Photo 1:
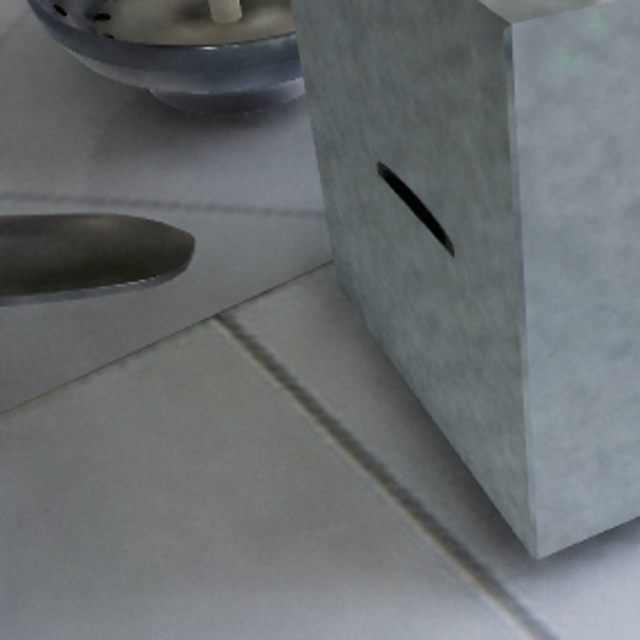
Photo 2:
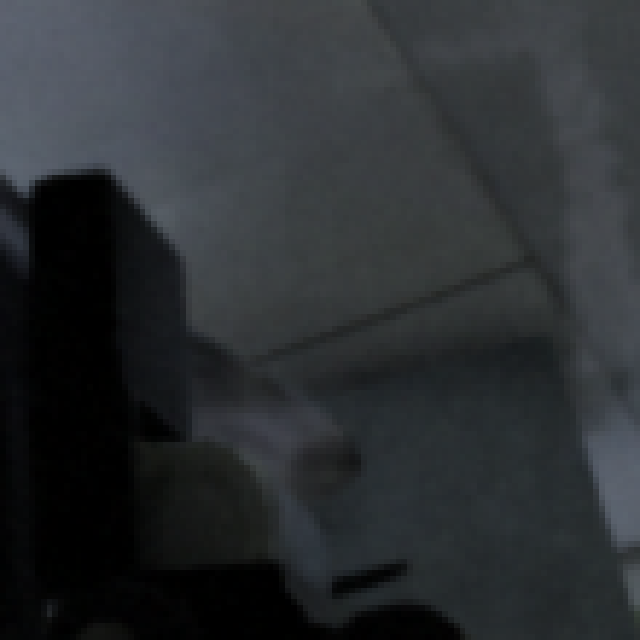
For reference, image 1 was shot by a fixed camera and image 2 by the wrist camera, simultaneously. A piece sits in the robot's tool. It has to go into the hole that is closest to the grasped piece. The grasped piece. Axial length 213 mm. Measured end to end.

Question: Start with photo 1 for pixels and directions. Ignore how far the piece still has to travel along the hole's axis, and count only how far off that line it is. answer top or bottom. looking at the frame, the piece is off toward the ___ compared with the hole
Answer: top
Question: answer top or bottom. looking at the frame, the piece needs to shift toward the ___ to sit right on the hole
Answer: bottom
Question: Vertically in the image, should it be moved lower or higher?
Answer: Lower
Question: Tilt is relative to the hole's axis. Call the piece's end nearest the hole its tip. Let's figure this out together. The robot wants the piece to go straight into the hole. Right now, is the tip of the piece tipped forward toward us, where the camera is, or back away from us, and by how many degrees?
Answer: Back away from us, 11 degrees.
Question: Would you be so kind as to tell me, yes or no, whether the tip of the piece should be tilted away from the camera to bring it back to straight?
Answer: No
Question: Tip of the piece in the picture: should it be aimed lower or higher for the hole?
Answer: higher
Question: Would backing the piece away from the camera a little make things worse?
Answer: Yes
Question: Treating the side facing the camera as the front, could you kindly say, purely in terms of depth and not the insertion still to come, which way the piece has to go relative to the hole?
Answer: Toward the front
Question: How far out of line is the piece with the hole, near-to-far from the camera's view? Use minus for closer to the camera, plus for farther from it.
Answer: +4 mm
